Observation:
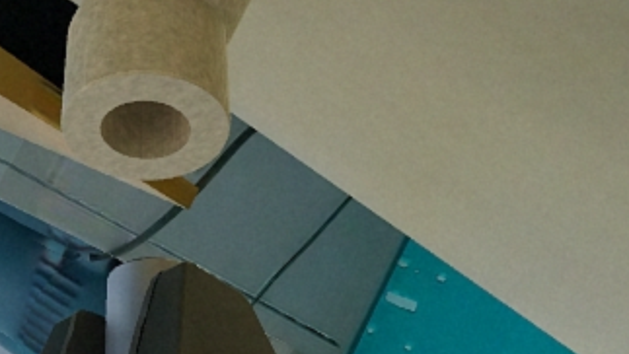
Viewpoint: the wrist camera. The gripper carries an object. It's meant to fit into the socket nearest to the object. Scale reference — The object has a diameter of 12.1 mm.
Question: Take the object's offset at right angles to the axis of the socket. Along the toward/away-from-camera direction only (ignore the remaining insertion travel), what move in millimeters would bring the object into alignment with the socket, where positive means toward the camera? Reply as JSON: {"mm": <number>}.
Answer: {"mm": -4.1}
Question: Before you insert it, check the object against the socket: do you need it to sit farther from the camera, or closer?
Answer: Farther
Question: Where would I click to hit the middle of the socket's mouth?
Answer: (145, 130)
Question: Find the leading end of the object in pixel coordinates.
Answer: (155, 277)
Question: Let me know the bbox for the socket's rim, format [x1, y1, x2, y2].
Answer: [99, 100, 190, 158]
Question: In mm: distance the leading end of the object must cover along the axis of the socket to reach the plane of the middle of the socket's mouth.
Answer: 26.9 mm
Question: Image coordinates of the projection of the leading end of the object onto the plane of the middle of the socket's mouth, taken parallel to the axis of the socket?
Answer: (156, 112)
